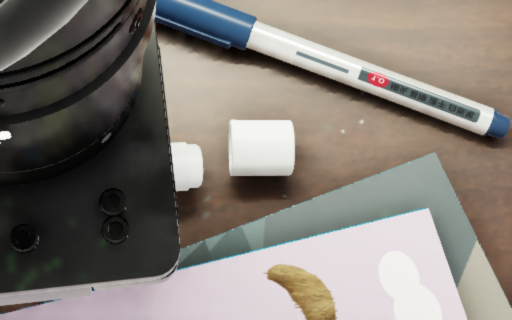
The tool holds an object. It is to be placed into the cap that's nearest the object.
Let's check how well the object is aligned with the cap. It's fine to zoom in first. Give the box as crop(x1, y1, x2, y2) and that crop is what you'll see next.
crop(130, 80, 270, 220)
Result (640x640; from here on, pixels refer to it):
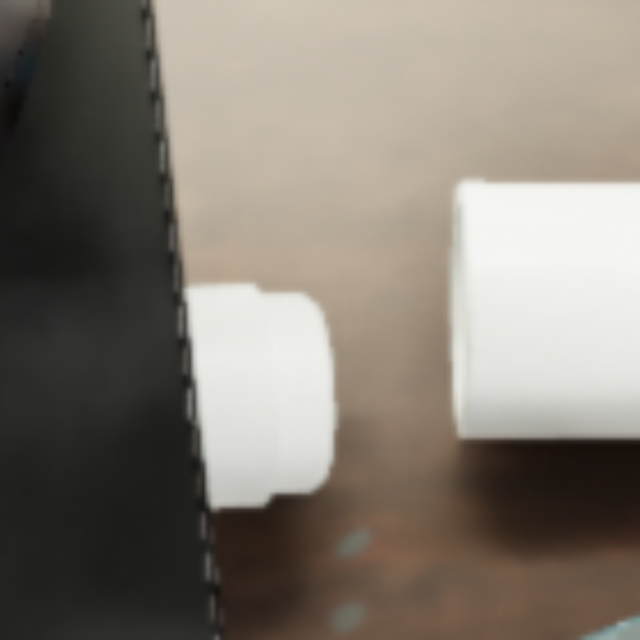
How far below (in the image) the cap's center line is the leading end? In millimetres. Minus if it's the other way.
6.0
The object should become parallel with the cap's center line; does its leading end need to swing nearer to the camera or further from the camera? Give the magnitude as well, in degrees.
10° nearer
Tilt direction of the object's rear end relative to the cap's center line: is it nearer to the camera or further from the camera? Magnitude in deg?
10° nearer
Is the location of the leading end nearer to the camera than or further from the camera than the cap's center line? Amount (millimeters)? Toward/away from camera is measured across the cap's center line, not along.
Can't tell exactly from this view: somewhere between 18.0 mm nearer and 6.0 mm further. I'd look again from closer, or from another side.
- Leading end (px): (316, 391)
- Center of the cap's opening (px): (458, 310)
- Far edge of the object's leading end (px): (298, 391)
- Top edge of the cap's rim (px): (457, 199)
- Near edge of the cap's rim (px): (465, 309)
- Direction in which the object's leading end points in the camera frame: [0.97, -0.05, 0.25]
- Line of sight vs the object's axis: 79°
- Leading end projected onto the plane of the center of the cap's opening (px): (462, 391)
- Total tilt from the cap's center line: 10°
